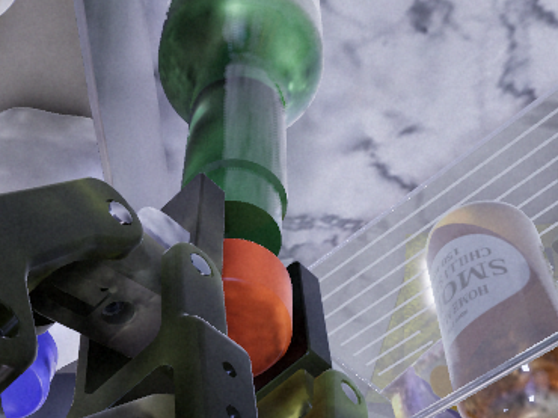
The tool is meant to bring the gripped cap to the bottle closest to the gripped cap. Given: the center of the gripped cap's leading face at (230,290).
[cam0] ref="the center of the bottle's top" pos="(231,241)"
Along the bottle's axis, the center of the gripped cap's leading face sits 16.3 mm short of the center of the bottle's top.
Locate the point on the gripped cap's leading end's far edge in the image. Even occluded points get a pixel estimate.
(228,338)

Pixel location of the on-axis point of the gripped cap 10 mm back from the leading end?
(228,317)

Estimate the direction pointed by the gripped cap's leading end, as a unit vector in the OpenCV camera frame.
[0.09, -0.54, 0.84]

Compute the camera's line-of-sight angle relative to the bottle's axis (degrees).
39 degrees

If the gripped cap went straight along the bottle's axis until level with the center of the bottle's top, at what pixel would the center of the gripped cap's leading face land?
(232,241)

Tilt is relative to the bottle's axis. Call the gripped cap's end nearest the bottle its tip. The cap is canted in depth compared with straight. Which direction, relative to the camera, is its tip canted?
Away from the camera

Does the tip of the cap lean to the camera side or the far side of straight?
It leans to the far side, by 8°.

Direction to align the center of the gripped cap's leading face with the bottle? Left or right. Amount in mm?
0 mm

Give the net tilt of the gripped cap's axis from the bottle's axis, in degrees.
8 degrees
